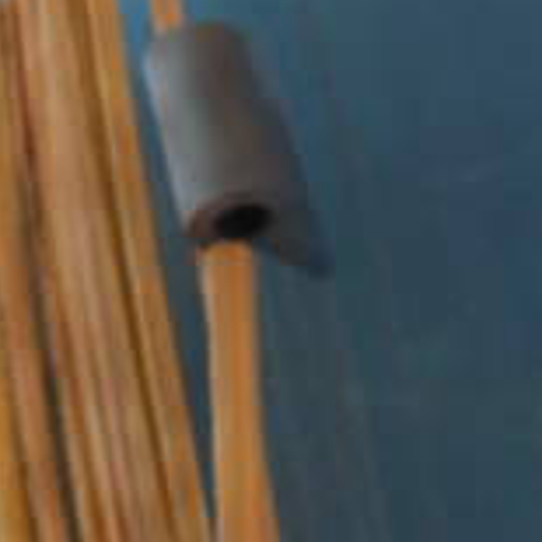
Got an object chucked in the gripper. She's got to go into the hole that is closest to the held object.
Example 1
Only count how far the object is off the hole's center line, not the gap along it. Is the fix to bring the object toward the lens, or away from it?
Toward the lens, 2.0 mm.
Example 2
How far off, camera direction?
2.0 mm too far from the camera.
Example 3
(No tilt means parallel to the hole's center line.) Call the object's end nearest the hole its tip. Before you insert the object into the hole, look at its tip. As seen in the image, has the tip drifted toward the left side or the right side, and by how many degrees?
The right side, 11 degrees
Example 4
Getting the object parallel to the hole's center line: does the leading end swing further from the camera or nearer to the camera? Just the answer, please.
Further
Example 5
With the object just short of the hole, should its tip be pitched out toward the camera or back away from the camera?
Back away from the camera
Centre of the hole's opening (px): [242, 222]
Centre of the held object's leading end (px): [229, 250]
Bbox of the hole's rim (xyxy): [212, 204, 271, 239]
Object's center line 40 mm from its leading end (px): [239, 493]
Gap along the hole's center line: 3.4 mm
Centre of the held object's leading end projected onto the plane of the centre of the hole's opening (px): [225, 233]
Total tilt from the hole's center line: 12 deg
